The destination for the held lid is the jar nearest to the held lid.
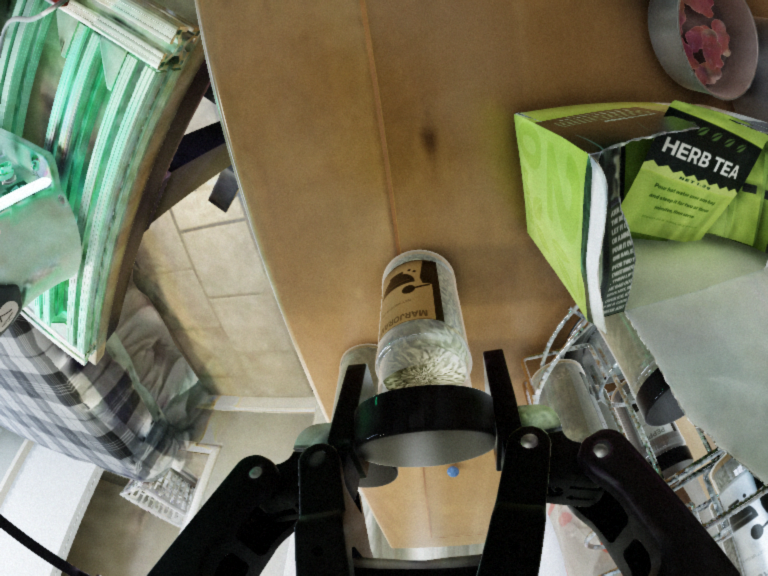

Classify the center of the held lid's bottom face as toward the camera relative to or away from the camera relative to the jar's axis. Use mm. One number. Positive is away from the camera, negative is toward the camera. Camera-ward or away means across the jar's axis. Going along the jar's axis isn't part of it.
-25.3
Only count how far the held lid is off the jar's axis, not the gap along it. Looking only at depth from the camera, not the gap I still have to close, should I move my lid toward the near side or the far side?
Toward the far side.
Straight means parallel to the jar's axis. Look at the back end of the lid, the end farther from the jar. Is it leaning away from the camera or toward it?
Away
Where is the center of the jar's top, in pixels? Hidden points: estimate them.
[424, 377]
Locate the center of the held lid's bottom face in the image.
[425, 414]
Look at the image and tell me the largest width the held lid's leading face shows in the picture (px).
141 px
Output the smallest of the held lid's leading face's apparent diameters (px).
50 px
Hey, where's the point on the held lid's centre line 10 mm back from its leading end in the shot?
[427, 444]
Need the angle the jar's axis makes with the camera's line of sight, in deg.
49°
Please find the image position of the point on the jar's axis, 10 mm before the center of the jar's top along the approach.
[425, 394]
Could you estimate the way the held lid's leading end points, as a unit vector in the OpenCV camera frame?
[-0.01, -0.75, 0.66]
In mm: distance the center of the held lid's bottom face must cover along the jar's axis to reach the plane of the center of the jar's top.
37.7 mm
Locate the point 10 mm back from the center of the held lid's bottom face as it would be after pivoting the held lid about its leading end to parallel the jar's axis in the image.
[426, 440]
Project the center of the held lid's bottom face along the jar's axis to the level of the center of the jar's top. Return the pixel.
[421, 334]
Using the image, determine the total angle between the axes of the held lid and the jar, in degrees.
14°
